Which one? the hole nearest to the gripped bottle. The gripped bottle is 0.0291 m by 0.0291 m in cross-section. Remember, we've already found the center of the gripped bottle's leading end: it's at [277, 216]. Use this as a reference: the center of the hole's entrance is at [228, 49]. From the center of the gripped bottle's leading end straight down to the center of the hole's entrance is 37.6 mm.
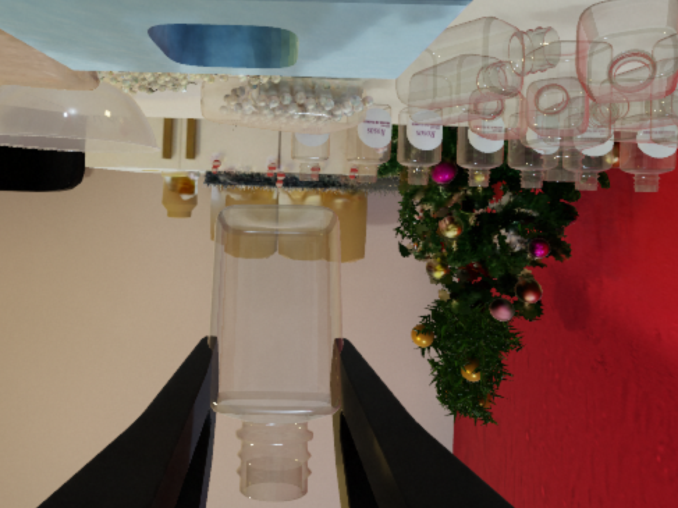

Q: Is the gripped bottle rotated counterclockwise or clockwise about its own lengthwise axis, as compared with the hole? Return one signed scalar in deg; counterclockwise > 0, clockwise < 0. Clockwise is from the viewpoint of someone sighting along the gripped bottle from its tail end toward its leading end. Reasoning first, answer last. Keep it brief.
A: Across its leading end, its midline runs from [222, 216] to [333, 217]
Matched to the hole, that would run from [222, 216] to [333, 217]
So it's rolled about 0°
So: 0

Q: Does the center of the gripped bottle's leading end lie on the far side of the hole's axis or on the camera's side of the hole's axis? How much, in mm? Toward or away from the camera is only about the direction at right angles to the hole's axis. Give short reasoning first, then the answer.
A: Leading end at [277, 216], hole at [228, 49]
Gap along the axis ≈ 37.6 mm
Pushed straight in, it lands at [282, 66]
Its miss has a component of 14.1 px away from the camera
Scale that way ≈ 1.19 px/mm
Offset = 14.1 / 1.19 = 11.8 mm
So: Far side, 11.8 mm

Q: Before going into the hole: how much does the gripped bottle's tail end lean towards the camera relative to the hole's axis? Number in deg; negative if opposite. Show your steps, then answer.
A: If it were straight, the gripped bottle would be seen about 93° from end-on
It's seen about 75° from end-on
Its tail end leans 93 - 75 = 18° towards the camera, so its leading end points away from the camera
So: +18

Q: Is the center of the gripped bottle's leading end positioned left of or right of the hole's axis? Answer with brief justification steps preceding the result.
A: Leading end at [277, 216], hole at [228, 49]
Gap along the axis ≈ 37.6 mm
Pushed straight in, it lands at [282, 66]
Its miss has a component of 54.8 px right
Scale that way ≈ 4.25 px/mm
Offset = 54.8 / 4.25 = 12.9 mm
So: Right

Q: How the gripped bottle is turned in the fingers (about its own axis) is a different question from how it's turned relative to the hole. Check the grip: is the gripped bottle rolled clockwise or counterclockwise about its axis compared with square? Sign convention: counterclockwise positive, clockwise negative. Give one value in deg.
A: +1

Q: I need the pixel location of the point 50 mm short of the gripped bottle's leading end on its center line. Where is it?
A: [274, 442]

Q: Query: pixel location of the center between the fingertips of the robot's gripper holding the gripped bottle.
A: [275, 357]

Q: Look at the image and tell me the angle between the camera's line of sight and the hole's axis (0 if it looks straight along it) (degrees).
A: 74°

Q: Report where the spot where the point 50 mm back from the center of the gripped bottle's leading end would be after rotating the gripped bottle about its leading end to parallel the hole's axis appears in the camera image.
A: [271, 418]
